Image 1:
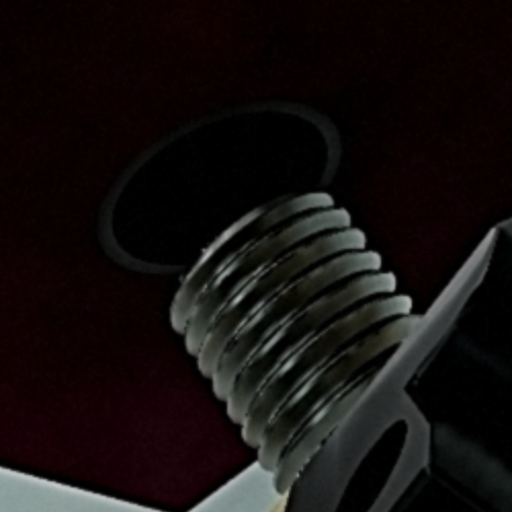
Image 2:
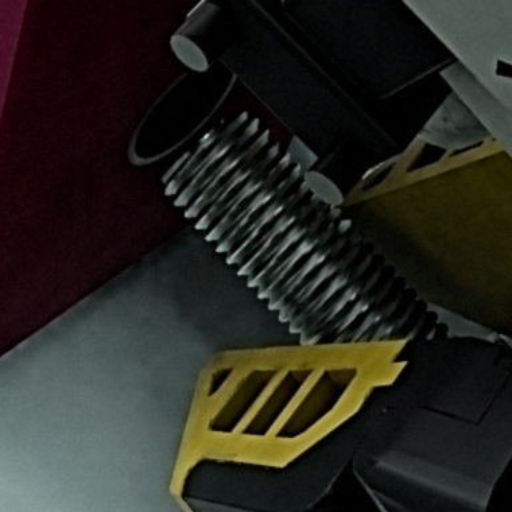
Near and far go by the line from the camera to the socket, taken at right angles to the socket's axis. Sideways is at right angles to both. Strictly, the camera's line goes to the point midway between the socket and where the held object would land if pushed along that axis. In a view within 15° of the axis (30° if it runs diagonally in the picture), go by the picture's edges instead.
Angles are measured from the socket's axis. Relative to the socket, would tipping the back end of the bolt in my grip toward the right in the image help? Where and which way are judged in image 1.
No

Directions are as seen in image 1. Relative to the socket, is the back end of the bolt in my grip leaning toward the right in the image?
Yes

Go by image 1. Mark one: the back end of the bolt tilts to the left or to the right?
right

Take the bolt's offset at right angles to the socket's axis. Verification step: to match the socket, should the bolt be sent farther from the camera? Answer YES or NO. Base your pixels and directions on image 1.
NO

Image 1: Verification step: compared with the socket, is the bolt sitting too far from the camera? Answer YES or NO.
YES

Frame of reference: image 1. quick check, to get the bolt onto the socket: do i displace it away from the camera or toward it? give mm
toward the camera, 2.6 mm

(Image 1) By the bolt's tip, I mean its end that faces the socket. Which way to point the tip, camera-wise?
Away from the camera.

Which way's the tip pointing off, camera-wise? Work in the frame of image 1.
Toward the camera.

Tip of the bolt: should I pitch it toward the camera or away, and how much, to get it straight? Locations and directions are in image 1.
Away, 11°
